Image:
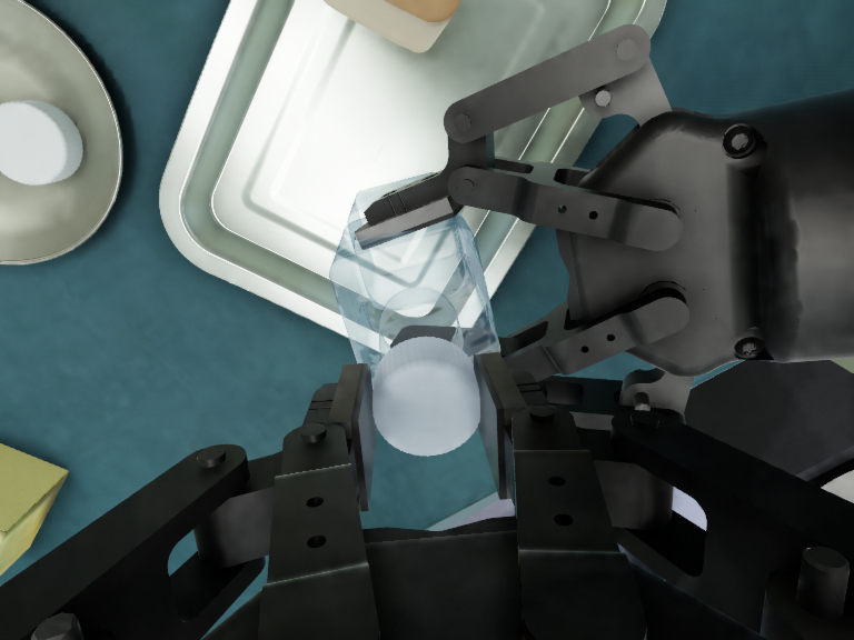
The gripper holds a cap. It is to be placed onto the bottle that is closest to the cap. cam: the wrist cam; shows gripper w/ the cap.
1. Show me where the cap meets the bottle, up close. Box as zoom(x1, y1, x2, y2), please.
zoom(250, 190, 500, 440)
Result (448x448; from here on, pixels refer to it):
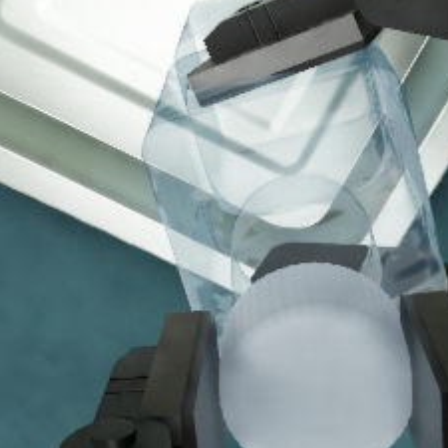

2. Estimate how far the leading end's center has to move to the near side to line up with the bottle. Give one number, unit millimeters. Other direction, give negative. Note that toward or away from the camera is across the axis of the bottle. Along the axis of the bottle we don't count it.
11.2

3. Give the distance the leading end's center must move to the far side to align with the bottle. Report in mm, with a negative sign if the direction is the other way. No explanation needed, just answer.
-11.2

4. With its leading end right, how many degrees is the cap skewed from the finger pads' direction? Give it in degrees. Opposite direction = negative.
0
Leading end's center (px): [313, 346]
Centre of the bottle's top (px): [301, 235]
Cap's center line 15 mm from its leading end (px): [318, 394]
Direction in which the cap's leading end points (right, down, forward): [-0.05, -0.37, 0.93]
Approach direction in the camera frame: [-0.06, -0.36, 0.93]
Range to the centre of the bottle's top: 17.9 cm
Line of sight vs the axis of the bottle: 21°
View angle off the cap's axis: 28°
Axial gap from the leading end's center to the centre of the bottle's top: 20.2 mm
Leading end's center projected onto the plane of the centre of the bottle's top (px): [307, 294]
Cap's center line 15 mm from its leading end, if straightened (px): [318, 393]
